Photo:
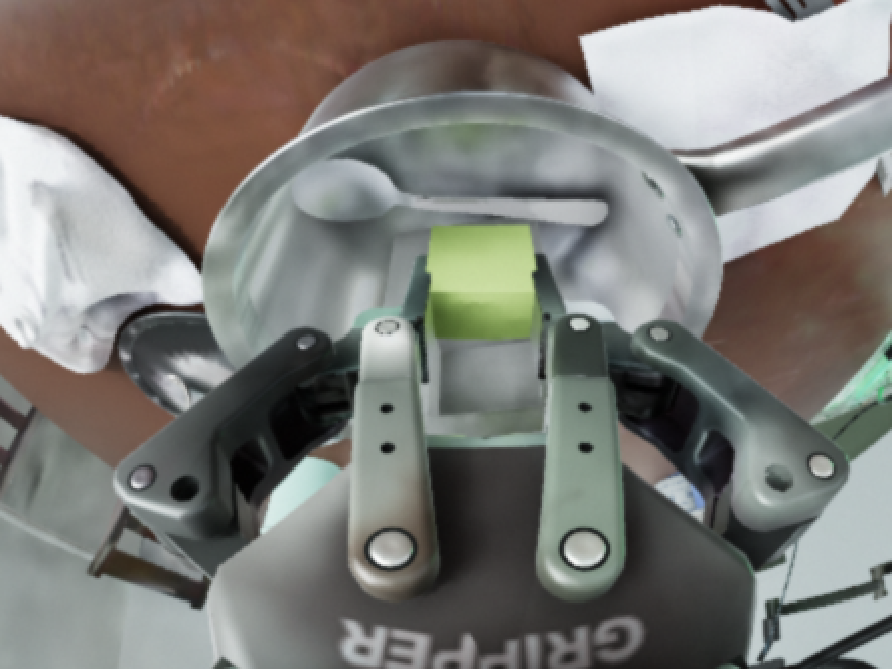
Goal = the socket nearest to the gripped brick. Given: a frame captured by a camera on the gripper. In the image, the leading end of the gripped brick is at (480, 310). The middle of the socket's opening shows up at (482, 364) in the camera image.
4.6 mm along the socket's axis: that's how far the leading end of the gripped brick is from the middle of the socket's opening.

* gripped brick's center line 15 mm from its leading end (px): (481, 277)
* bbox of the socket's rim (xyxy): [427, 315, 542, 416]
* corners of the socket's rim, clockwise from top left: (432, 328), (531, 315), (542, 405), (427, 416)
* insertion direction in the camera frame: [0.22, 0.74, 0.64]
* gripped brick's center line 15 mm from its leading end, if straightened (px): (473, 280)
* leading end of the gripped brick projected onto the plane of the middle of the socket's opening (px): (482, 319)
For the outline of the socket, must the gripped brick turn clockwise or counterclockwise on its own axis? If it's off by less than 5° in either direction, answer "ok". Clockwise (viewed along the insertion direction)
ok
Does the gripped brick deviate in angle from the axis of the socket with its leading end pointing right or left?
left
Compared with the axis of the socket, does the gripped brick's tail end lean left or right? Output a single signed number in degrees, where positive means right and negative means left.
10
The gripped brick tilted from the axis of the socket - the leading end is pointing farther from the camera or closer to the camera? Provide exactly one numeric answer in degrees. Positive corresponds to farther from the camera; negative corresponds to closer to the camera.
-3
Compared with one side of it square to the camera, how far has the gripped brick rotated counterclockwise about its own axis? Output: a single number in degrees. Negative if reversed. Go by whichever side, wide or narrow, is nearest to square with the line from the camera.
1
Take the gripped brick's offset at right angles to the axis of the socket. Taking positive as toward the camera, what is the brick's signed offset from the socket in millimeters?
-18 mm
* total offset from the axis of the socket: 18 mm
